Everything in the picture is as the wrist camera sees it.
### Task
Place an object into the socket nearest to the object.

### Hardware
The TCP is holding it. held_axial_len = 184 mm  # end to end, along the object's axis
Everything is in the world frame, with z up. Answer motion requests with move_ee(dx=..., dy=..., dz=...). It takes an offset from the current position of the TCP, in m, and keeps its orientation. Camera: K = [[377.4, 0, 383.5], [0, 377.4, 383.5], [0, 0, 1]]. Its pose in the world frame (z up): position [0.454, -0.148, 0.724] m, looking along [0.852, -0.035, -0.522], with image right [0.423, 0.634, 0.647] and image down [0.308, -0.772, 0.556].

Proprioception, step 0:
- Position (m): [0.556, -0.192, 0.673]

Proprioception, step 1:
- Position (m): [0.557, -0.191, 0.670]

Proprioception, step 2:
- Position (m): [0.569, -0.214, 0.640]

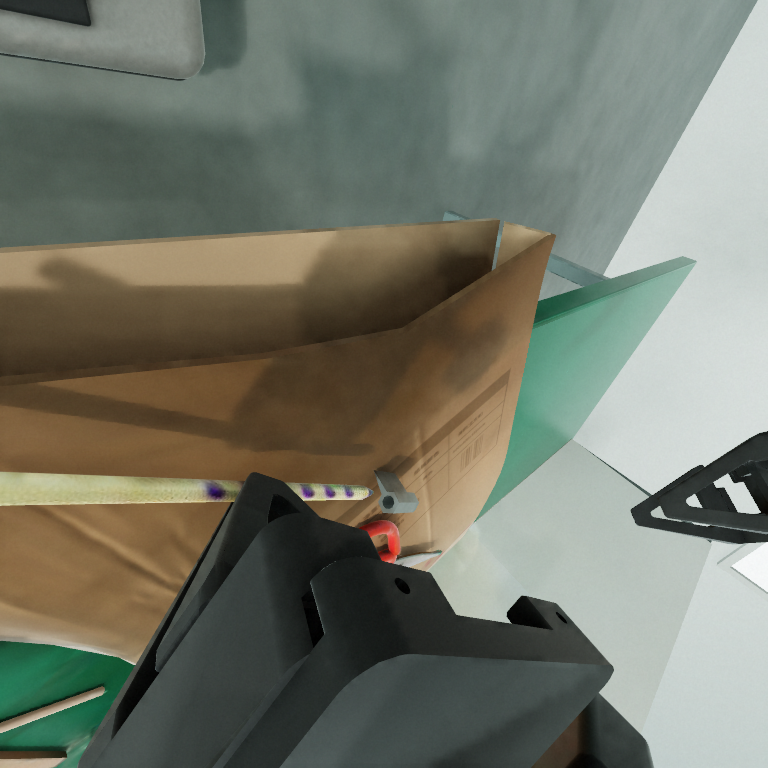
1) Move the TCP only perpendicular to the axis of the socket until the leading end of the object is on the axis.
move_ee(dx=0.000, dy=-0.007, dz=0.000)
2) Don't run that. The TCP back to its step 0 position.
move_ee(dx=-0.013, dy=0.022, dz=0.033)
